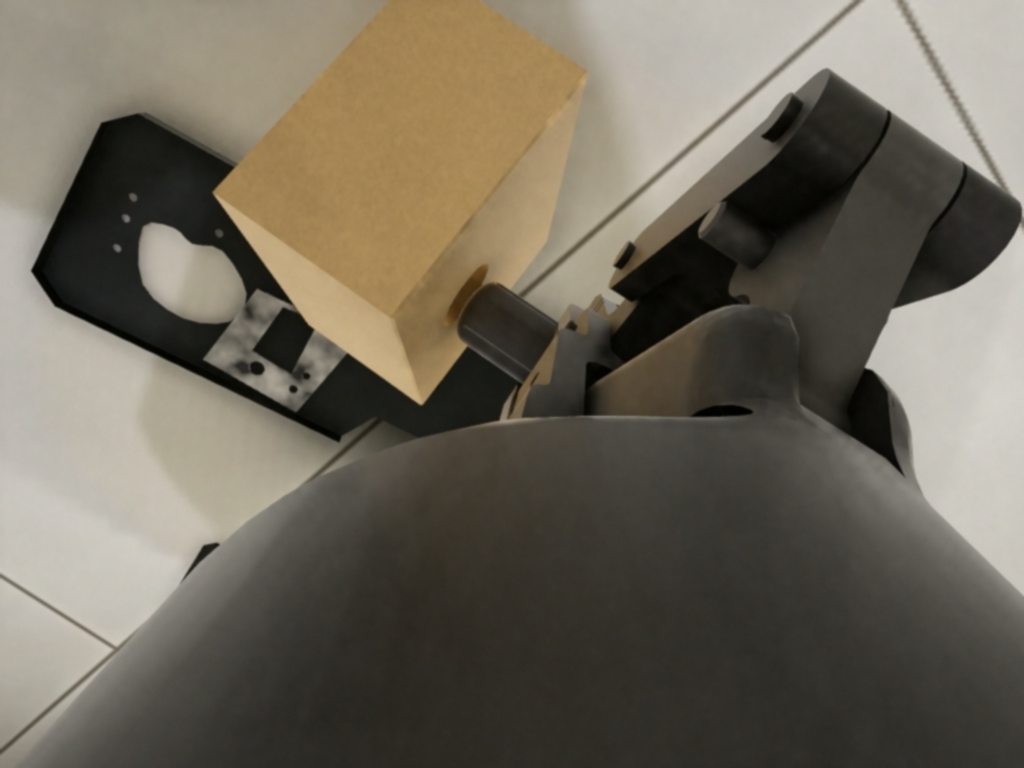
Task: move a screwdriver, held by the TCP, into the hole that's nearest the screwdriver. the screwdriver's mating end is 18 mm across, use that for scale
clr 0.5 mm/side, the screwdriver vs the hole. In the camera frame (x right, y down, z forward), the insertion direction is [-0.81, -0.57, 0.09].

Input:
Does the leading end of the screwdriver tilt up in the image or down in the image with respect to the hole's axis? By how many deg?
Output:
0°

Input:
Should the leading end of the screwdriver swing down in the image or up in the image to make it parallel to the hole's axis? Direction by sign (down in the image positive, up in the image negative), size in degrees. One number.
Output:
0

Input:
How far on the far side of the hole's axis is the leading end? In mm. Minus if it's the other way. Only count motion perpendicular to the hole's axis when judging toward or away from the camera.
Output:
5

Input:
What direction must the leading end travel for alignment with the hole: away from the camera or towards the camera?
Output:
towards

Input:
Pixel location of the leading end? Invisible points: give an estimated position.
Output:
(470,305)

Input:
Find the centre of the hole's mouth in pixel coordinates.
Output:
(466,295)

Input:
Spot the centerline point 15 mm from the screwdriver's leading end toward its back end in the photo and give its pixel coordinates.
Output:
(518,337)

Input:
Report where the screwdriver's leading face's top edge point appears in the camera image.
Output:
(488,279)

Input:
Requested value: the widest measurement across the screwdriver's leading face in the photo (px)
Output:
63

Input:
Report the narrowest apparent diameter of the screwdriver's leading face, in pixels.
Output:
14

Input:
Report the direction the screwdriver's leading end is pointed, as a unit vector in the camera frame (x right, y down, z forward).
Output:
[-0.82, -0.57, 0.11]

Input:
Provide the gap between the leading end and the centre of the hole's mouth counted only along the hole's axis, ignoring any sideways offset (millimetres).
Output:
1

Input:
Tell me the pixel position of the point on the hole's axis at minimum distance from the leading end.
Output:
(470,298)

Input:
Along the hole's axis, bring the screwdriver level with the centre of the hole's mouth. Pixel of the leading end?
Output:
(466,302)
